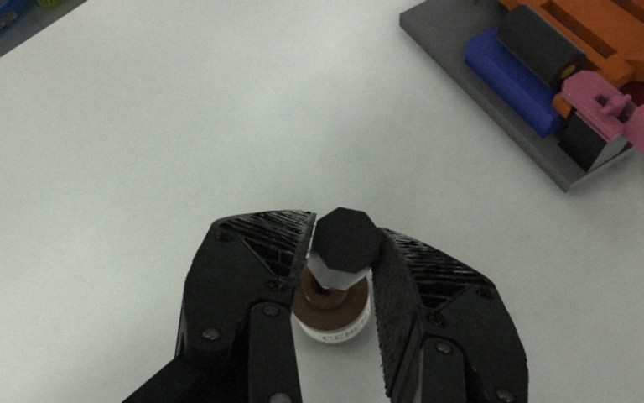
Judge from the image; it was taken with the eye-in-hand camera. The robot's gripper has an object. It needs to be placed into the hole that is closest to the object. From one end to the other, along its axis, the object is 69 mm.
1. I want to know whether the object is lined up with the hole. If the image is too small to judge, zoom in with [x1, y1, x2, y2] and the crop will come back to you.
[270, 250, 370, 350]
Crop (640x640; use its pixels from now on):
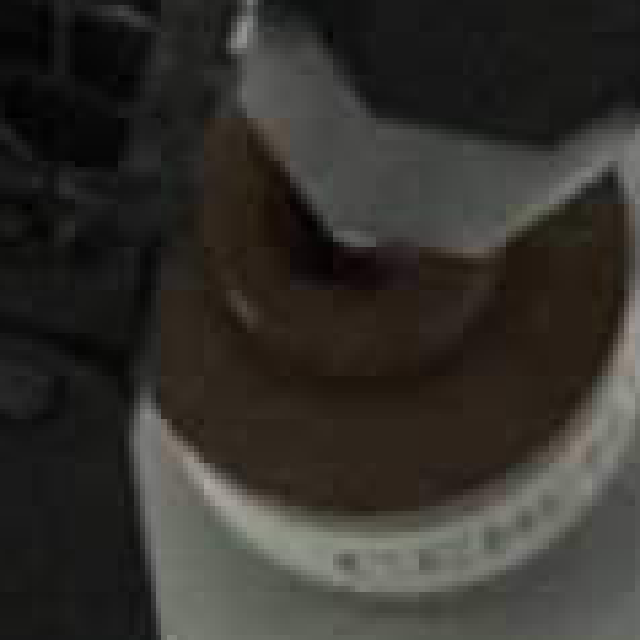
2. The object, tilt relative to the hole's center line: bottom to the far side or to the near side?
far side
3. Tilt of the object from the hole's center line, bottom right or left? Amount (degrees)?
10° left
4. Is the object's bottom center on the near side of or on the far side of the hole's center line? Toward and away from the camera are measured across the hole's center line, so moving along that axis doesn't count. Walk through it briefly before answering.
Bottom at (357,223), hole at (350,193)
Gap along the axis ≈ 0.8 mm
Pushed straight in, it lands at (358,226)
Its miss has a component of 34.5 px to the near side
Scale that way ≈ 13.17 px/mm
Offset = 34.5 / 13.17 = 2.6 mm
Final answer: near side
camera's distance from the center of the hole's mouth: 23.2 cm
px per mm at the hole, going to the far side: 13.1
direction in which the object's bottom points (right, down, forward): [-0.10, 0.37, 0.92]
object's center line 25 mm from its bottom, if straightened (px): (316,99)
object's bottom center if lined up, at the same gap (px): (349,189)
